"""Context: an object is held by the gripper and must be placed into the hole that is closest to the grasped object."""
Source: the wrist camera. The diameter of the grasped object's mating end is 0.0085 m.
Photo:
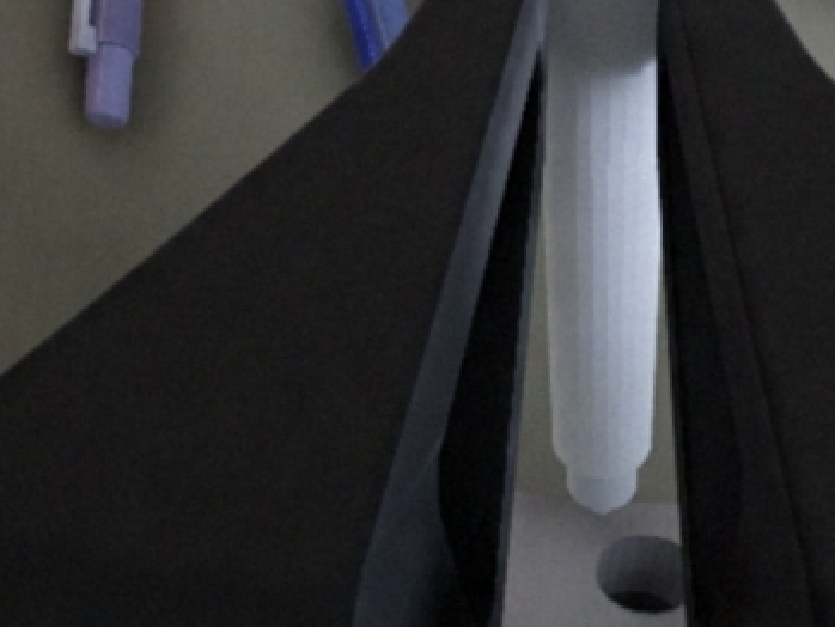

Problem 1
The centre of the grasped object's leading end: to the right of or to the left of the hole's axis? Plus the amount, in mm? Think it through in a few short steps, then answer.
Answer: Leading end at [601, 509], hole at [647, 573]
Gap along the axis ≈ 1.4 mm
Pushed straight in, it lands at [601, 515]
Its miss has a component of 57.4 px to the left
Scale that way ≈ 7.82 px/mm
Offset = 57.4 / 7.82 = 7.3 mm
So: 7.3 mm left
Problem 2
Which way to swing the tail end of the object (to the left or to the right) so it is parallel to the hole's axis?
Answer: Right
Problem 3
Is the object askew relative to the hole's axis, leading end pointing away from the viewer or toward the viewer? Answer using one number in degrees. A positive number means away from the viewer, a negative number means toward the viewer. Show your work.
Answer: Leading end at [601, 509]
50 mm back along its center line: [602, 283]
If it were straight, that would be at [643, 253]
The difference has a component of 33.3 px toward the viewer
At about 6.0 px/mm, that's 33.3 / 6.0 = 5.6 mm
Its tail end leans asin(5.6 / 50) = 6° that way, so its leading end points away from the viewer
So: 6
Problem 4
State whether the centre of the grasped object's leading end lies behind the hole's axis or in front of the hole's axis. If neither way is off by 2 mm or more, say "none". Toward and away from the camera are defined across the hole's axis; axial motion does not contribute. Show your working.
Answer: Leading end at [601, 509], hole at [647, 573]
Gap along the axis ≈ 1.4 mm
Pushed straight in, it lands at [601, 515]
Its miss has a component of 50.1 px away from the viewer
Scale that way ≈ 5.75 px/mm
Offset = 50.1 / 5.75 = 8.7 mm
So: Behind
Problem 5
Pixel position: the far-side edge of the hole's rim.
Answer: [654, 535]
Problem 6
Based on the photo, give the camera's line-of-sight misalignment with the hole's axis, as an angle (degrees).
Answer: 34
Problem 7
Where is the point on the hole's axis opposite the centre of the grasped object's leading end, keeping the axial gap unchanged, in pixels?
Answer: [649, 568]
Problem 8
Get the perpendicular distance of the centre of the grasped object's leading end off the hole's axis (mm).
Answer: 11.4
